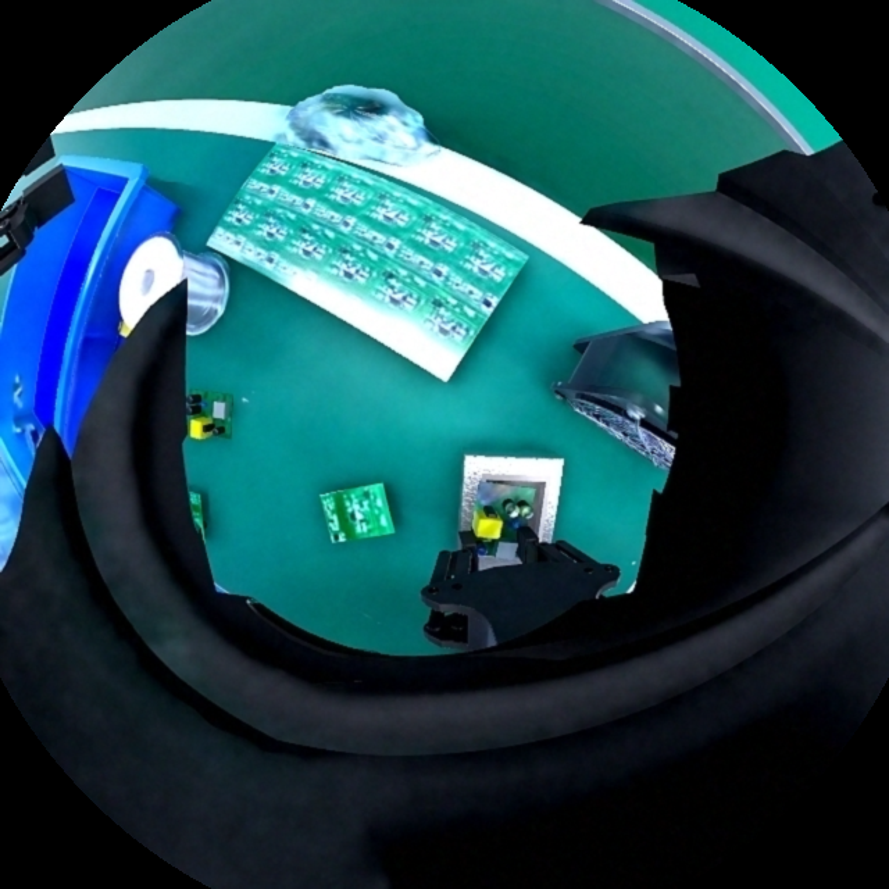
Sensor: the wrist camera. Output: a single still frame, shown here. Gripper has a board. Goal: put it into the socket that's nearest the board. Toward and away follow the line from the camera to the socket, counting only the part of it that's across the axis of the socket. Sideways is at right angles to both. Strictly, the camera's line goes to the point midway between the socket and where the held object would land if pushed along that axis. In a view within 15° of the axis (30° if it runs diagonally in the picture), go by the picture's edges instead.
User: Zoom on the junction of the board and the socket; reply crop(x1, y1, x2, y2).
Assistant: crop(420, 440, 580, 600)
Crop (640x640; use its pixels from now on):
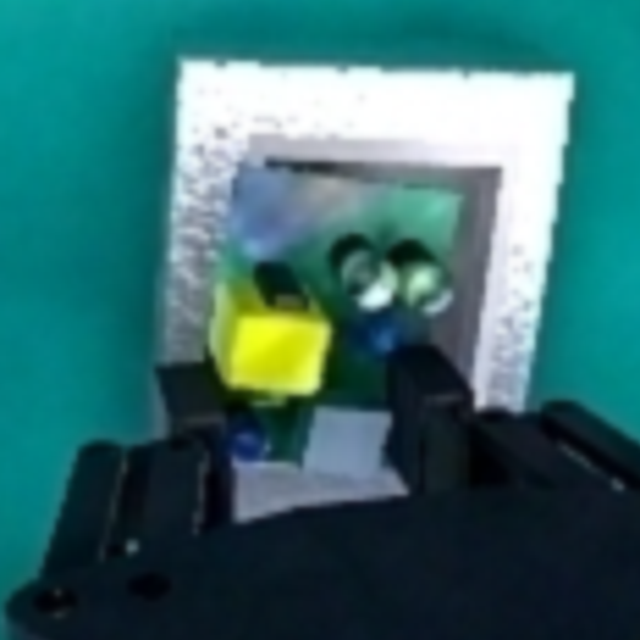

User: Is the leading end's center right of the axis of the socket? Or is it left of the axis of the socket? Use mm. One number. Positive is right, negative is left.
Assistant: -8.0

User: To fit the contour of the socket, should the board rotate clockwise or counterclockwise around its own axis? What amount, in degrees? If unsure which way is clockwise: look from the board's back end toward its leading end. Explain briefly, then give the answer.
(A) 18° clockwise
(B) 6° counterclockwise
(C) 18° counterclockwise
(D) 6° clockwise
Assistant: Across its leading end, its midline runs from (209, 313) to (428, 333)
Matched to the socket, that would run from (207, 324) to (430, 322)
So it's rolled about 6° clockwise
So: B

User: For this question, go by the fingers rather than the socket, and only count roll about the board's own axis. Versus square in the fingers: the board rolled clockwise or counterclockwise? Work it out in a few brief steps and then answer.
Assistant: Across its leading end, its midline runs from (209, 313) to (428, 333)
Square in the fingers, that would run from (207, 332) to (431, 314)
So it's rolled about 10° clockwise
So: Clockwise

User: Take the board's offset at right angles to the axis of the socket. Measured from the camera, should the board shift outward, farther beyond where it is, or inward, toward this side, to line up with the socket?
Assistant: Outward

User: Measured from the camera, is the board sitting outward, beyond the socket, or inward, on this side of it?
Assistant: Inward

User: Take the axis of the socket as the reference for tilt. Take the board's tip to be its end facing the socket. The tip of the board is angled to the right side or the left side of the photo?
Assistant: It is angled to the left side.

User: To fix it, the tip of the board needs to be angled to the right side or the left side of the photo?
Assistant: It needs to be angled to the right side.
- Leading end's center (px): (321, 324)
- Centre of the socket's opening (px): (369, 310)
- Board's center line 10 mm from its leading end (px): (336, 349)
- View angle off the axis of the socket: 26°
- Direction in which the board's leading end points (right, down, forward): [-0.08, -0.16, 0.98]
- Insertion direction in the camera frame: [0.01, -0.20, 0.98]
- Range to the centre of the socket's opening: 23.3 cm
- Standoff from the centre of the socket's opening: 14.3 mm
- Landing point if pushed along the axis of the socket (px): (309, 288)
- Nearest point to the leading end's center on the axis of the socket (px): (384, 346)
